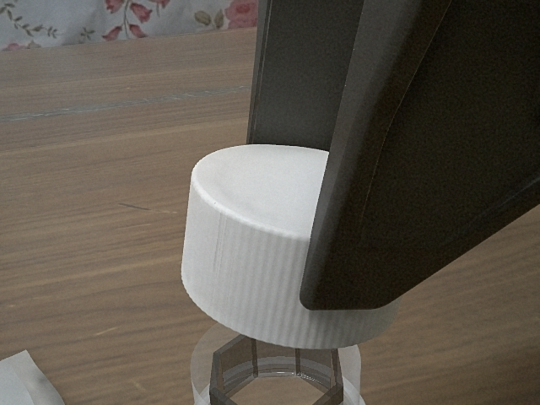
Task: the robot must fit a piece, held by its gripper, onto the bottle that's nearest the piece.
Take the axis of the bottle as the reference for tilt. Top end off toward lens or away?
away
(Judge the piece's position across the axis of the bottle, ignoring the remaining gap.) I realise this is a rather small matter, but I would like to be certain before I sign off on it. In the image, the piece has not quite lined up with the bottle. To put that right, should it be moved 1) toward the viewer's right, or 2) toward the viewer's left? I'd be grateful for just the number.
2
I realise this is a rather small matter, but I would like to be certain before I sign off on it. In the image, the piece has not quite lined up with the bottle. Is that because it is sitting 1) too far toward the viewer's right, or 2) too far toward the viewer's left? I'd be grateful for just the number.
1
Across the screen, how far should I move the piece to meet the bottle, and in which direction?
3 mm to the left
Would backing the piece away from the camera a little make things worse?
No
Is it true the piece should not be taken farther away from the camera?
No
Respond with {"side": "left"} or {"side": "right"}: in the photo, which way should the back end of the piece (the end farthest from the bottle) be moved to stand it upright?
{"side": "left"}
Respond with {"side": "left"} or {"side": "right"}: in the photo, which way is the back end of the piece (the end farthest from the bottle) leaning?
{"side": "right"}
